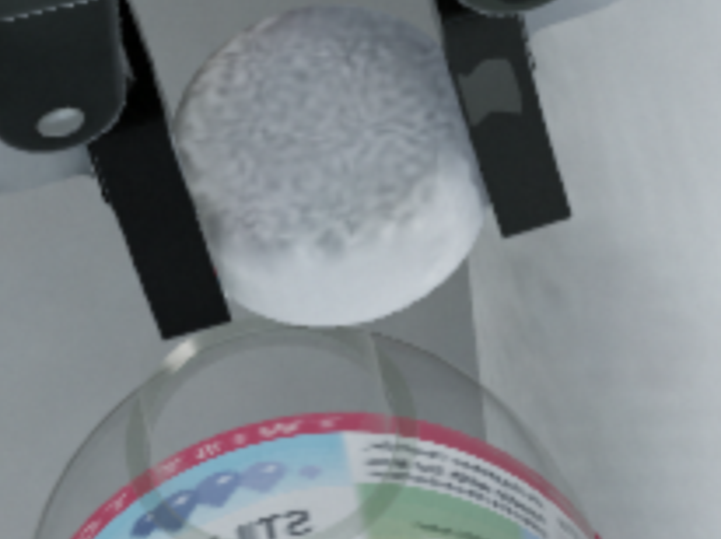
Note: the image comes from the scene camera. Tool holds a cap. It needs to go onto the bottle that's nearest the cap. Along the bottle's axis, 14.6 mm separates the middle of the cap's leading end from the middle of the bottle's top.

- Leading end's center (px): [337, 193]
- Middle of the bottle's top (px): [257, 375]
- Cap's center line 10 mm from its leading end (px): [320, 136]
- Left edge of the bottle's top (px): [138, 399]
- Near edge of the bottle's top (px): [277, 476]
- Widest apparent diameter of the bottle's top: 242 px
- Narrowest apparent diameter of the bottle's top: 199 px
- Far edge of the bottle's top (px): [239, 277]
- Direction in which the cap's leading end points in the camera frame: [0.20, 0.46, 0.87]
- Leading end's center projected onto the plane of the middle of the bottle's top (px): [353, 282]
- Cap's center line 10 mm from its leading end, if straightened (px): [326, 129]
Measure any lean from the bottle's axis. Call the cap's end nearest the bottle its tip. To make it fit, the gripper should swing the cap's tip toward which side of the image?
Left
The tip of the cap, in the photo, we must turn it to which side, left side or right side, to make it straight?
left
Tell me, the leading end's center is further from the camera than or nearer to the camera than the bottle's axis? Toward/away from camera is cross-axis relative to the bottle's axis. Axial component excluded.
Further
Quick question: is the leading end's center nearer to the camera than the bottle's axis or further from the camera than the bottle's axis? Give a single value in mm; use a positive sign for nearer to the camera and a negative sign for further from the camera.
-8.1
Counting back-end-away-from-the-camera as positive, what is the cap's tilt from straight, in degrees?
-3 degrees
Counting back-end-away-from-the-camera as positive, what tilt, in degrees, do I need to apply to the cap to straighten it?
3 degrees
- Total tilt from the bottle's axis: 5°
